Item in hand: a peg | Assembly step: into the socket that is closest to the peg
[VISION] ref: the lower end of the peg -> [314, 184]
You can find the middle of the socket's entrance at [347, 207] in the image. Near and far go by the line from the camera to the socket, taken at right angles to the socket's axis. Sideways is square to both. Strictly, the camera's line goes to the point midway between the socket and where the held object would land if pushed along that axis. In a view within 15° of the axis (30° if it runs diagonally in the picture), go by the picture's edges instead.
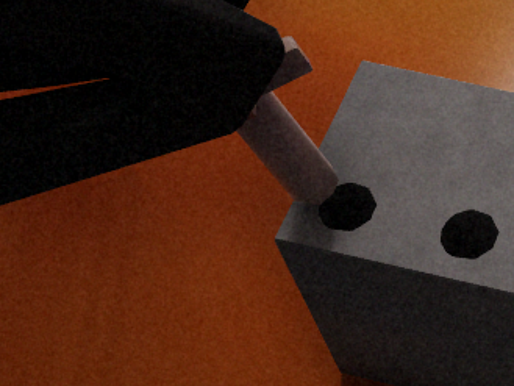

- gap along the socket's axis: 3.4 mm
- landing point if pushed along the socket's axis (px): [320, 198]
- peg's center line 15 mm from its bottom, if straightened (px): [285, 118]
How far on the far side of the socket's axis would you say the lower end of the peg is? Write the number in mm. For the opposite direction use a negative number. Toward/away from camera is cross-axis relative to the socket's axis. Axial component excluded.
2.9
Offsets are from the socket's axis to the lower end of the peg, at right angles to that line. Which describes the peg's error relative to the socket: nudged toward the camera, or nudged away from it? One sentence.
It's nudged away from the camera.
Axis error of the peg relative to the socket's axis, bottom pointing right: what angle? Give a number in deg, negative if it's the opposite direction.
9.1
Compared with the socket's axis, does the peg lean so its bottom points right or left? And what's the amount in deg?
right, 9.1°
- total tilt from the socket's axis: 9.1°
